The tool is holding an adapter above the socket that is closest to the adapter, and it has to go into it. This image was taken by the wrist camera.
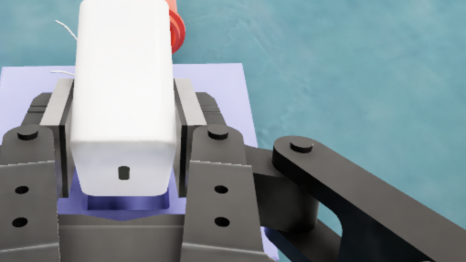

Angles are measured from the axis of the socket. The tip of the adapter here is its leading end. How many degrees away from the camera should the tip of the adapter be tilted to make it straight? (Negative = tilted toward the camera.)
-3°
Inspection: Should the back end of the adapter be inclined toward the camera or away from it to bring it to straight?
The back end should be inclined 3° away from the camera.
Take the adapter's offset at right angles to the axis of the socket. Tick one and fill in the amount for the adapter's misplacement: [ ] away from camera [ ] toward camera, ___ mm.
Away from camera, 2.7 mm
